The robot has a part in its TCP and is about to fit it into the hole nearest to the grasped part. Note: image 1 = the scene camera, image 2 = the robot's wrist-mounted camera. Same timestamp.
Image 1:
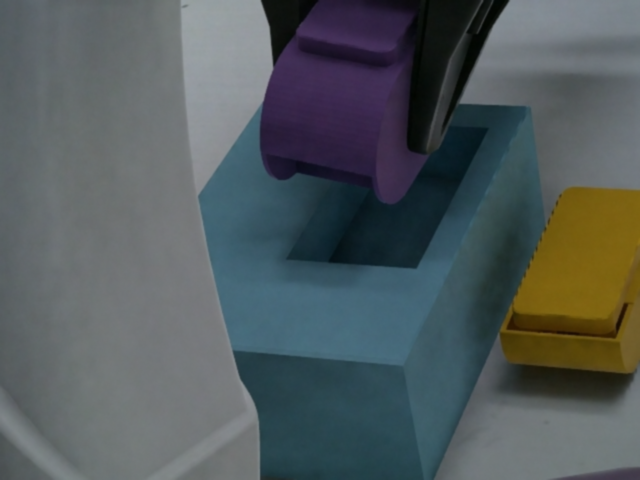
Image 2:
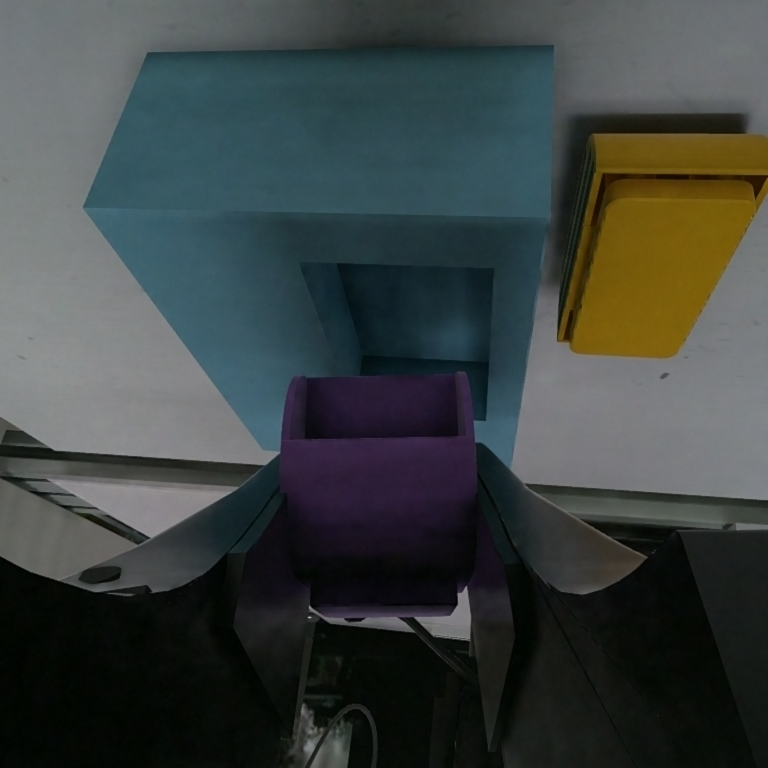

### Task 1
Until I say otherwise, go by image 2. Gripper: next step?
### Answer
Swing the part's rear end 8° to the left and 3° toward the viewer, pivoting on its leading end. Roll it 4° anticlockwise, as seen from its rear end. Move the part 4.0 mm to the right. Then push it straight in.
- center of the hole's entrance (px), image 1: (390, 191)
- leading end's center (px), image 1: (370, 149)
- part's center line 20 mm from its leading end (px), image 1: (366, 88)
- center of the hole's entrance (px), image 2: (408, 355)
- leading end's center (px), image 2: (383, 404)
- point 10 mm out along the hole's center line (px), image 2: (403, 395)
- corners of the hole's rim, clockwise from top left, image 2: (298, 261), (493, 268), (486, 421), (353, 412)
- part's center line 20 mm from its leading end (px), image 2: (384, 494)
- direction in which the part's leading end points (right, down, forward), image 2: [-0.01, -0.92, 0.40]
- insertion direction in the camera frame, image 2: [0.13, -0.89, 0.44]
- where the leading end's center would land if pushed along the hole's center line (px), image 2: (391, 353)
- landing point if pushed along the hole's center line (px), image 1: (377, 189)
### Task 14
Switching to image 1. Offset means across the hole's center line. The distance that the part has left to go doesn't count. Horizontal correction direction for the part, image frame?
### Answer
right
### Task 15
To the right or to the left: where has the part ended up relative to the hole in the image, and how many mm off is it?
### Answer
To the left, 3.4 mm
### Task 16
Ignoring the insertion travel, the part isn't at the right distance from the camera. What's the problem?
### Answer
It's too far from the camera.
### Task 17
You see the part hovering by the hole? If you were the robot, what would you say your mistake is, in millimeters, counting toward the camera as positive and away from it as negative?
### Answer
-2.2 mm
